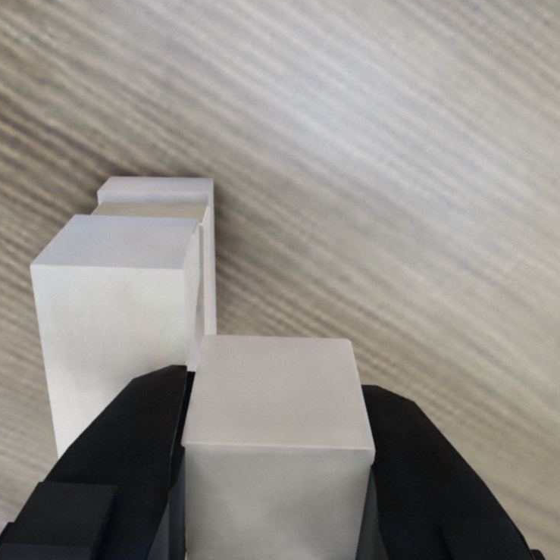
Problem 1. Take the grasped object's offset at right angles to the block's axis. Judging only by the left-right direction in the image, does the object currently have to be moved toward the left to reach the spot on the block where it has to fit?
Yes
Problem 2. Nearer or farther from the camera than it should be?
nearer
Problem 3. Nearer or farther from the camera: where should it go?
farther
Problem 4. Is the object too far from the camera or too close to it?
Too close to the camera, by 10.5 mm.
